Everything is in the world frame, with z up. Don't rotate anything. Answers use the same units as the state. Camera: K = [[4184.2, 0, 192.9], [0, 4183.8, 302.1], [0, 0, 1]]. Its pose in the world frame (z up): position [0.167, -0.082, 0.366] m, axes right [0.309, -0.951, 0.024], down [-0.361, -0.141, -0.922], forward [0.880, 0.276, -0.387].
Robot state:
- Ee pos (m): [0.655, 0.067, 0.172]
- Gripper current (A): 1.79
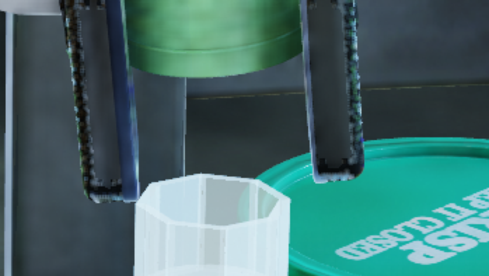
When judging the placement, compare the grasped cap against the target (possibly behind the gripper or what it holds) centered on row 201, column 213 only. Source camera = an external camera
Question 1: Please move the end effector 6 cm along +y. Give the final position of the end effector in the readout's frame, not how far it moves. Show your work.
Now at [0.655, 0.067, 0.172]
Move by [0.000, 0.060, 0.000]
x: 0.655 + 0.000 = 0.655
y: 0.067 + 0.060 = 0.127
z: 0.172 + 0.000 = 0.172
Answer: [0.655, 0.127, 0.172]
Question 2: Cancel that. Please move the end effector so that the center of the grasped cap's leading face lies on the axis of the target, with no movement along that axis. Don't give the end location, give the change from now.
[0.004, 0.001, 0.000]
